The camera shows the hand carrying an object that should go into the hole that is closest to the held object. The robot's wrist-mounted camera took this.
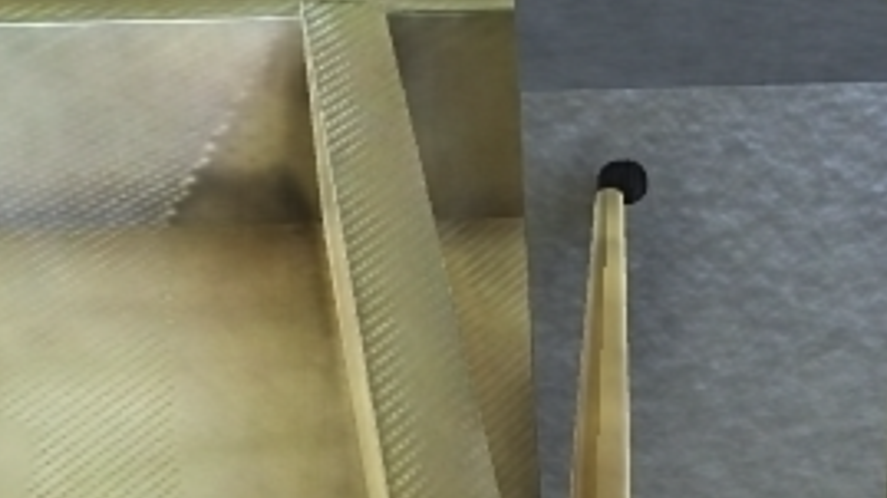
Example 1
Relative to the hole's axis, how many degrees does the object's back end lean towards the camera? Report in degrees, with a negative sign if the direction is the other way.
0

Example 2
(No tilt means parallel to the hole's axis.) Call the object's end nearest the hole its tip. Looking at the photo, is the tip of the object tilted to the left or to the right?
To the right.

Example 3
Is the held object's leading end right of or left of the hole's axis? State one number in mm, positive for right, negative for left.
-1.5

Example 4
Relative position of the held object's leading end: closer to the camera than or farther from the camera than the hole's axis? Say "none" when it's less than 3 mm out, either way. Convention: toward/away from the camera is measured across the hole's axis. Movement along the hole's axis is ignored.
none

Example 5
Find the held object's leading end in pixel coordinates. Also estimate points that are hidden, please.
(609, 200)

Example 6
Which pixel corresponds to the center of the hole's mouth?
(622, 182)

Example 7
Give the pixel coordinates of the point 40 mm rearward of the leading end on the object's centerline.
(602, 425)

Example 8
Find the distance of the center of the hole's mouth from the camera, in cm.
24.3 cm

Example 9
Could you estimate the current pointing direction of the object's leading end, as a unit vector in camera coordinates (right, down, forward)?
[-0.03, -0.65, 0.76]

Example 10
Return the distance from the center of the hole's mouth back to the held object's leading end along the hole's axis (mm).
4.3 mm

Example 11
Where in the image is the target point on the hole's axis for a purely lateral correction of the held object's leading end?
(624, 203)

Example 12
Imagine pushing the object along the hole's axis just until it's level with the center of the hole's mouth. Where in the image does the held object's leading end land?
(607, 180)
